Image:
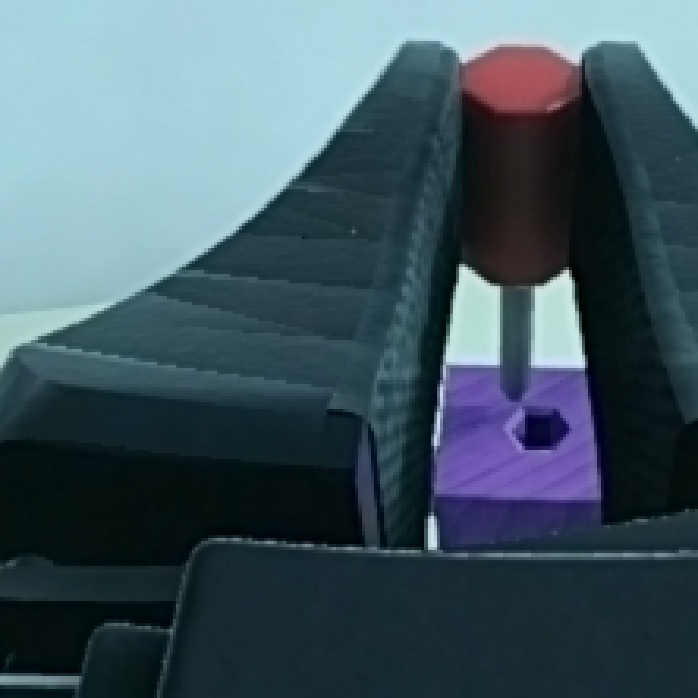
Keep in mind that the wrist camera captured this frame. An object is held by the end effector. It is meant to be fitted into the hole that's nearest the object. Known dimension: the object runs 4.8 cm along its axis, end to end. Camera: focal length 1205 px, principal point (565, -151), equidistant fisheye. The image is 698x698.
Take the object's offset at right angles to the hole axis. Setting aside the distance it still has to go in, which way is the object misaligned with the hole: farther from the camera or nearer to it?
Farther
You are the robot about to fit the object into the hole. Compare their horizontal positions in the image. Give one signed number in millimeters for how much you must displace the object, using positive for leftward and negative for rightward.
-2.7 mm
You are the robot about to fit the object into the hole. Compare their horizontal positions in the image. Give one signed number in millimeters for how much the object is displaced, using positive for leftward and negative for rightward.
+2.7 mm
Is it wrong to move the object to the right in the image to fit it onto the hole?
No
